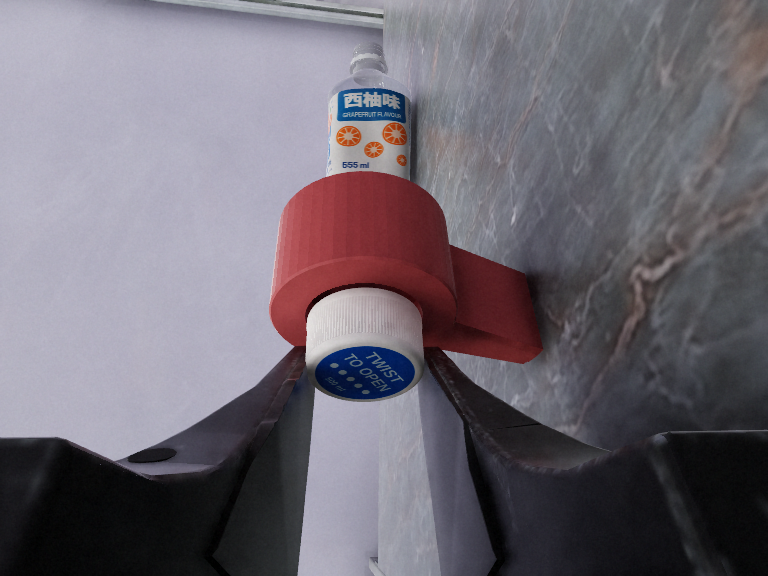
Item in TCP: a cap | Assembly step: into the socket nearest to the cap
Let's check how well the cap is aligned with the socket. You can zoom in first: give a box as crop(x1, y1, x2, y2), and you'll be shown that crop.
crop(220, 240, 470, 490)
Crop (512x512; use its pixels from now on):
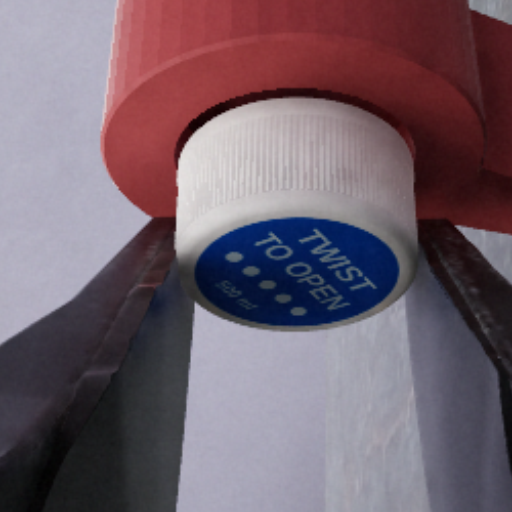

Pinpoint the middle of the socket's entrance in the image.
[295, 160]

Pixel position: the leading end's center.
[296, 173]

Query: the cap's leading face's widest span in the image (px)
234

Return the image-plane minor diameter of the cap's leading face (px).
141

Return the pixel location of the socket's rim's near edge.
[294, 88]

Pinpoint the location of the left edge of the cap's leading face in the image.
[178, 174]

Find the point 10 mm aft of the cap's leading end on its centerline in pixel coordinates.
[296, 237]

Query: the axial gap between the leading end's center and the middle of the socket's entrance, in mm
2.0

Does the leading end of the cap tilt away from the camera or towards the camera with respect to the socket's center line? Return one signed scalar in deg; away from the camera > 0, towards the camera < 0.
4.2
